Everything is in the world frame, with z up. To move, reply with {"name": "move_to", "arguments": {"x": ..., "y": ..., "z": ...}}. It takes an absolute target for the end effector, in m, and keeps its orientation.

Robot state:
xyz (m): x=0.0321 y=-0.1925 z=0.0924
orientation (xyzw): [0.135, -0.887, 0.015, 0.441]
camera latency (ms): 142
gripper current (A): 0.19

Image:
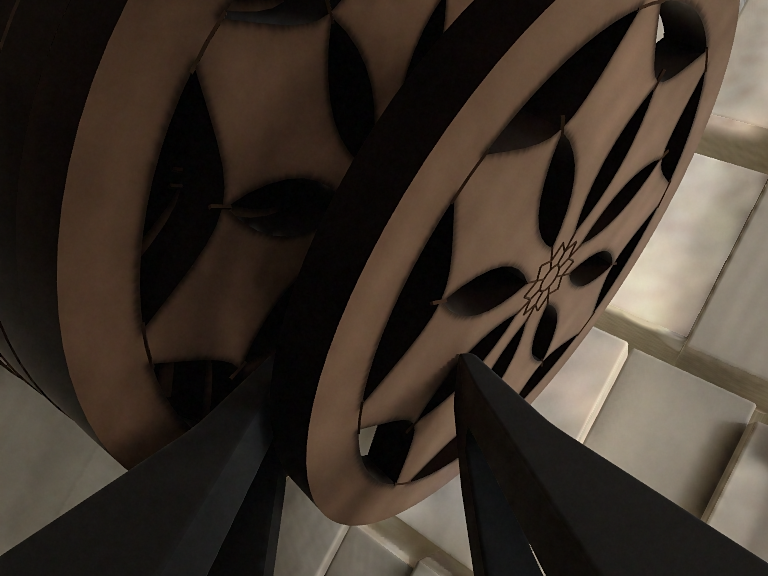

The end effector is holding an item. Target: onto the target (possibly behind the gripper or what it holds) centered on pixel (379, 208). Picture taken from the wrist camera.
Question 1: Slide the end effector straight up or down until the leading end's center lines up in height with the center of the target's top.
{"name": "move_to", "arguments": {"x": 0.0321, "y": -0.1925, "z": 0.0686}}

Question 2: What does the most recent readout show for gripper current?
0.19 A

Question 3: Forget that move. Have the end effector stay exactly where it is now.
{"name": "move_to", "arguments": {"x": 0.0321, "y": -0.1925, "z": 0.0924}}
